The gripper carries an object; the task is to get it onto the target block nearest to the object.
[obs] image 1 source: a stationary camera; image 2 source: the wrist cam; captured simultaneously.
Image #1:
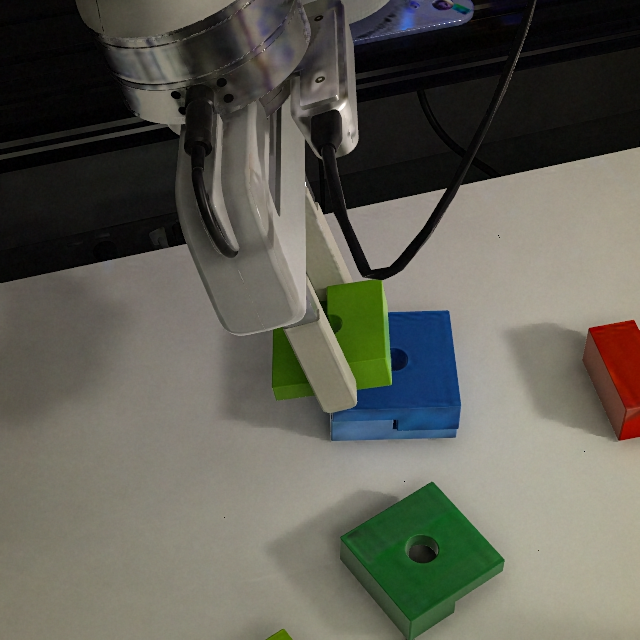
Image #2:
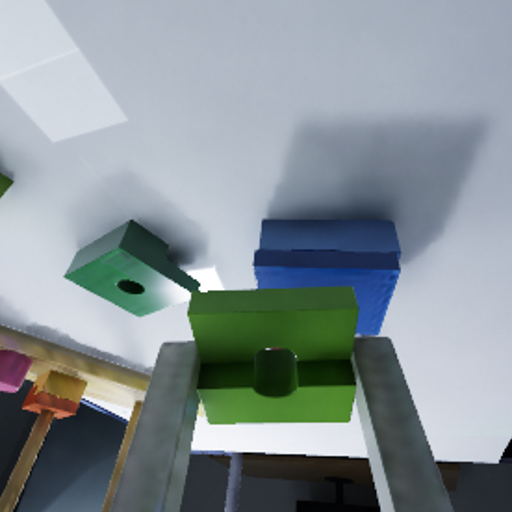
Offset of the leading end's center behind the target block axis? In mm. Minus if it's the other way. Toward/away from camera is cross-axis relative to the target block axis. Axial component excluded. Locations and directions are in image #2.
-34
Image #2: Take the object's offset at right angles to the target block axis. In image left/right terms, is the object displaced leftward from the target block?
Yes
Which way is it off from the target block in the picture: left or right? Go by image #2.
Left
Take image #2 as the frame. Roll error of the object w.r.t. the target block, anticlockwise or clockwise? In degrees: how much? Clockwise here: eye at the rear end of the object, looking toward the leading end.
clockwise, 1°
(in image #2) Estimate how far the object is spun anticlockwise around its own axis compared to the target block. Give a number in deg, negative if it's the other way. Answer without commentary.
-1
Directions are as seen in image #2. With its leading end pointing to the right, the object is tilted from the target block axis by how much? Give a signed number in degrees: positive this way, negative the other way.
-5
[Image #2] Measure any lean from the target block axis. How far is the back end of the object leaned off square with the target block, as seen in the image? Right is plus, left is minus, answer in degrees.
5°
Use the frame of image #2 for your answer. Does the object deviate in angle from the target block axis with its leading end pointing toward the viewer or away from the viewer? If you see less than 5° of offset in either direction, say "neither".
away
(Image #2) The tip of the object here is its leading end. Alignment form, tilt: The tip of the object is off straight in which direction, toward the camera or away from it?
The tip is off straight by 10° away from the camera.
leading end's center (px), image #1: [332, 352]
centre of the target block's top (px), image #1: [392, 358]
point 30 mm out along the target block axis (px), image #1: [394, 323]
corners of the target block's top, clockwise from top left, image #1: [326, 313], [449, 309], [462, 407], [331, 411]
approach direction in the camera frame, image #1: [0.00, 0.66, 0.76]
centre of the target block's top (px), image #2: [322, 304]
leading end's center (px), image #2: [274, 337]
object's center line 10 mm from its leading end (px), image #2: [275, 360]
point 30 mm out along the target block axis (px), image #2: [324, 362]
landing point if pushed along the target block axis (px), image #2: [278, 267]
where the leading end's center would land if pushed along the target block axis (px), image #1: [332, 392]
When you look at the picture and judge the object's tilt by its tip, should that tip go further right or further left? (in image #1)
The tip should go further left.
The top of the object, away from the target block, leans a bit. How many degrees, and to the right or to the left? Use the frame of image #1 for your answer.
11° to the left
